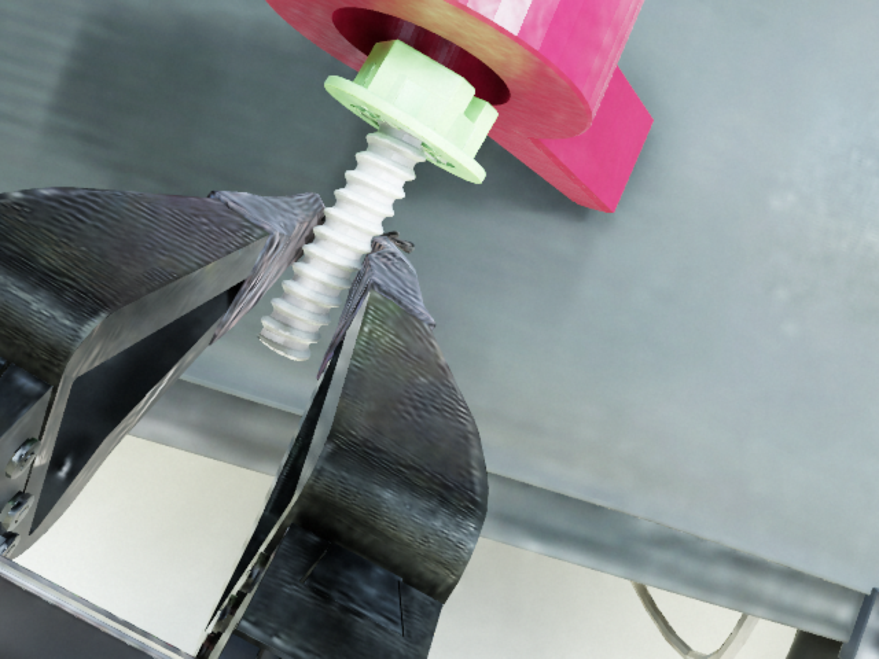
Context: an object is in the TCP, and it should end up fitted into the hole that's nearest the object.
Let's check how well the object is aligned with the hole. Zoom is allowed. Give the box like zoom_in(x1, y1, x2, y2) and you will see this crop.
zoom_in(210, 0, 740, 530)
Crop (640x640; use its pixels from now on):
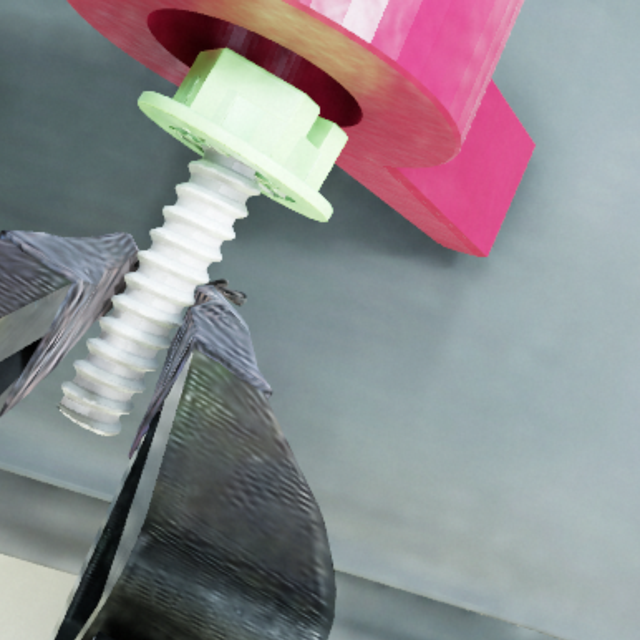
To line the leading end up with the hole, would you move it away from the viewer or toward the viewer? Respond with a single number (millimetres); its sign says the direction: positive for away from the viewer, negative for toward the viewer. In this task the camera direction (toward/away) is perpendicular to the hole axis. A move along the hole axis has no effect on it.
6.4
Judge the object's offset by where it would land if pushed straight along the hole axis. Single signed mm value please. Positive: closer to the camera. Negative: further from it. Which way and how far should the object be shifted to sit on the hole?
-6.4
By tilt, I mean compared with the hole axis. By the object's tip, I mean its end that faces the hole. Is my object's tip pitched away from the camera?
No.
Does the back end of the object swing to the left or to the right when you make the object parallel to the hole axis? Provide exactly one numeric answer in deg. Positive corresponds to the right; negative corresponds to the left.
8
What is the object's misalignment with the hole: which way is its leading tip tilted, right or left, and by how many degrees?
Right, 8 degrees
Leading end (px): (275, 92)
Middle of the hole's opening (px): (255, 72)
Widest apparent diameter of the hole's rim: 236 px
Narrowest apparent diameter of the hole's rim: 65 px
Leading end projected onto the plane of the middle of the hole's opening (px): (283, 73)
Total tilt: 9°
